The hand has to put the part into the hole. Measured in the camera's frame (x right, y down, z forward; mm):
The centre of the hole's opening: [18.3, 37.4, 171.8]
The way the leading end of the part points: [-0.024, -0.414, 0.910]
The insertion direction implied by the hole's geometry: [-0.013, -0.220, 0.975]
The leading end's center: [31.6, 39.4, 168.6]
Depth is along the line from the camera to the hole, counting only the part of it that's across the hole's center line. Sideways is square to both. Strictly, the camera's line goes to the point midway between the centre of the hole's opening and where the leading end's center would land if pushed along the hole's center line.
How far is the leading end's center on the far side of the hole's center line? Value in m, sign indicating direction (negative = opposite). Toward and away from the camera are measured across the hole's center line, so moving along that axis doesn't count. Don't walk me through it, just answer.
0.006
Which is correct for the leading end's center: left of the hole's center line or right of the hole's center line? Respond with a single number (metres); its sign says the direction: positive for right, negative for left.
0.012
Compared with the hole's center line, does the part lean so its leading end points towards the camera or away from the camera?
Towards
